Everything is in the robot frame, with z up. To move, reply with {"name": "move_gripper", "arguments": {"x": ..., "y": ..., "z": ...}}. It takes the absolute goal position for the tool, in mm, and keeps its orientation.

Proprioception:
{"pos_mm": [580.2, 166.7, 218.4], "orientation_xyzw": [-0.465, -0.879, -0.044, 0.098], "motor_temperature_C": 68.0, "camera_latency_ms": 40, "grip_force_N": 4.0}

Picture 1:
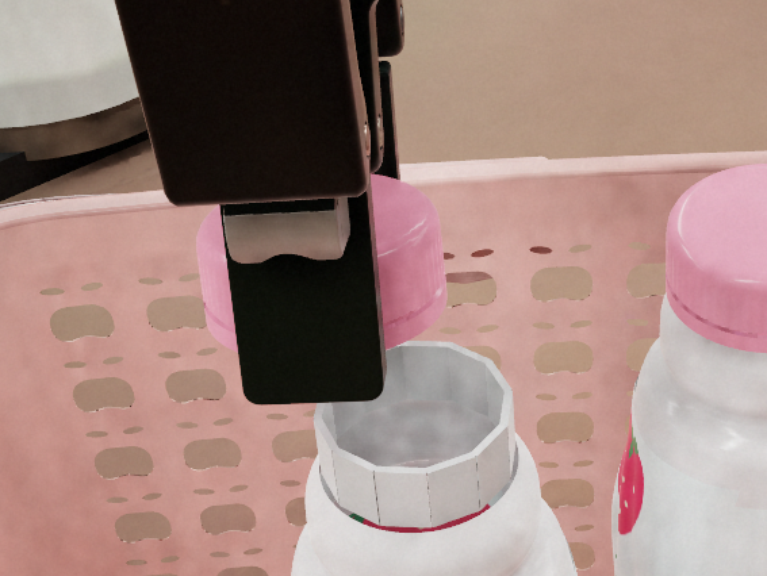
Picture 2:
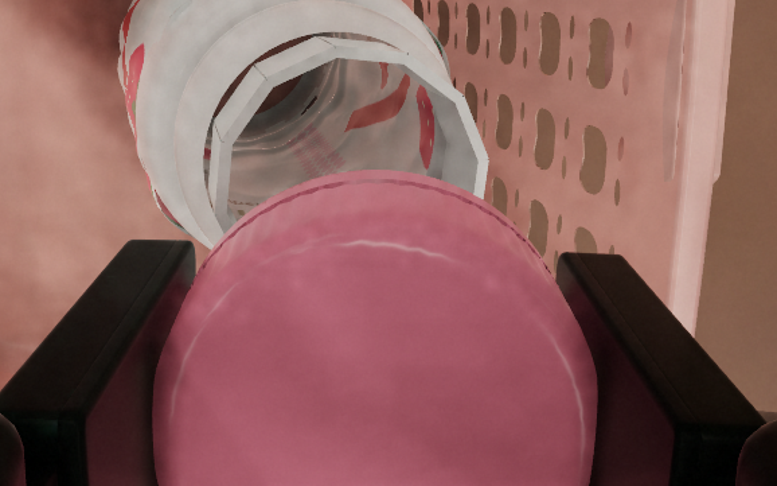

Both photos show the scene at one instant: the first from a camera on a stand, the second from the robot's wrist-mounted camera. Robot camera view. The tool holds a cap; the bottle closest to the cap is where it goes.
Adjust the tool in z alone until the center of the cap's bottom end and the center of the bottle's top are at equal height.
{"name": "move_gripper", "arguments": {"x": 580.2, "y": 166.7, "z": 197.7}}
